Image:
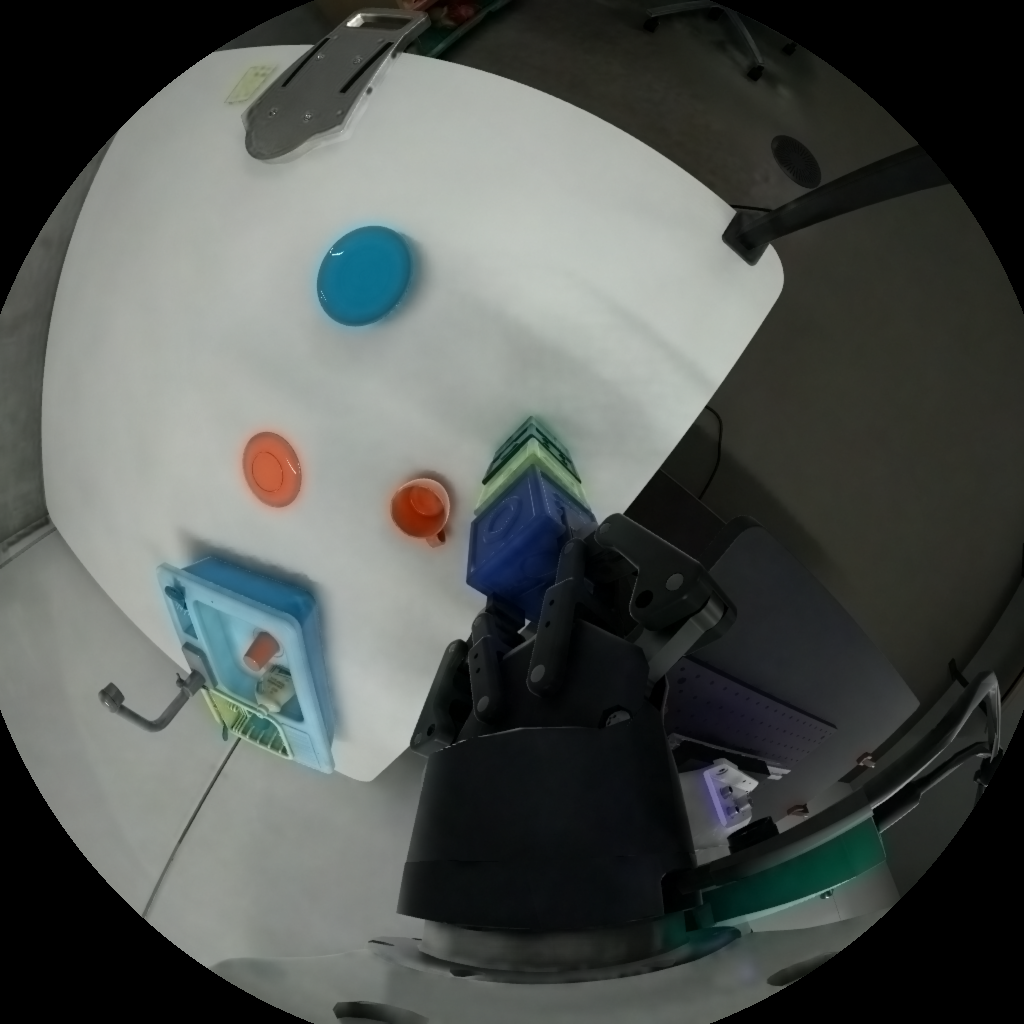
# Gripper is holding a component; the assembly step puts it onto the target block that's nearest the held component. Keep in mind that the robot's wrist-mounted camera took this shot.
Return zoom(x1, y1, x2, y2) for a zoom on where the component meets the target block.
zoom(380, 380, 630, 630)
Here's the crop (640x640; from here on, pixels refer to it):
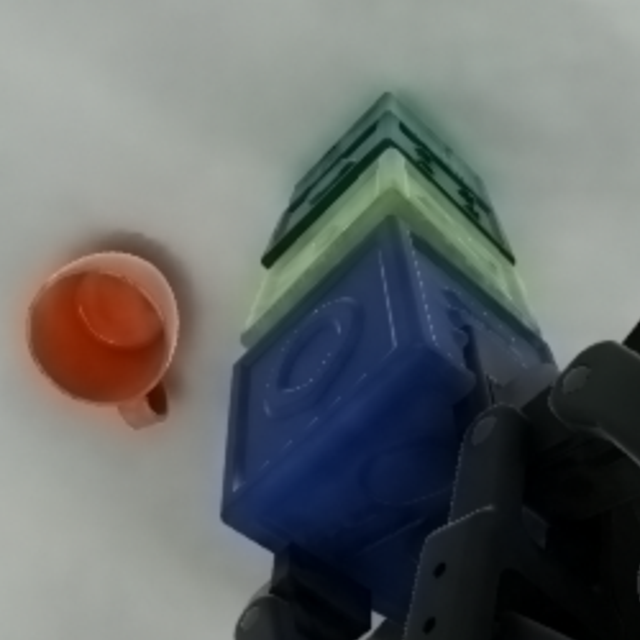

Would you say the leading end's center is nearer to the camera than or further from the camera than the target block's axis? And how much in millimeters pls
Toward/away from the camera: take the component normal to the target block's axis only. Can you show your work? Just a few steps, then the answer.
Leading end at (392,354), target block at (391,341)
Gap along the axis ≈ 9.0 mm
Pushed straight on, it lands at (392,340)
Its miss has a component of 1.3 px nearer to the camera
Scale that way ≈ 3.82 px/mm
Offset = 1.3 / 3.82 = 0.3 mm
=> 0.3 mm nearer

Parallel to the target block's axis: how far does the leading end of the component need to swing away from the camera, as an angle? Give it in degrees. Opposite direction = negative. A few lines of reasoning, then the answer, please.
Leading end at (392,354)
50 mm back along its center line: (415,497)
If it were straight, that would be at (391,460)
The difference has a component of 39.8 px further from the camera
At about 4.53 px/mm, that's 39.8 / 4.53 = 8.8 mm
Its back end leans asin(8.8 / 50) = 10° that way, so its leading end points nearer to the camera
=> 10

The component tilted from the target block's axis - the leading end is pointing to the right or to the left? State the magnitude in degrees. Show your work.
Leading end at (392,354)
50 mm back along its center line: (415,497)
If it were straight, that would be at (391,460)
The difference has a component of 24.6 px to the right
At about 5.28 px/mm, that's 24.6 / 5.28 = 4.7 mm
Its back end leans asin(4.7 / 50) = 5° that way, so its leading end points to the left
=> 5 degrees left

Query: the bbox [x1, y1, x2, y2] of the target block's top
[235, 187, 547, 477]

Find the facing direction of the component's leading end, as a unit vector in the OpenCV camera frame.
[-0.04, -0.53, 0.84]
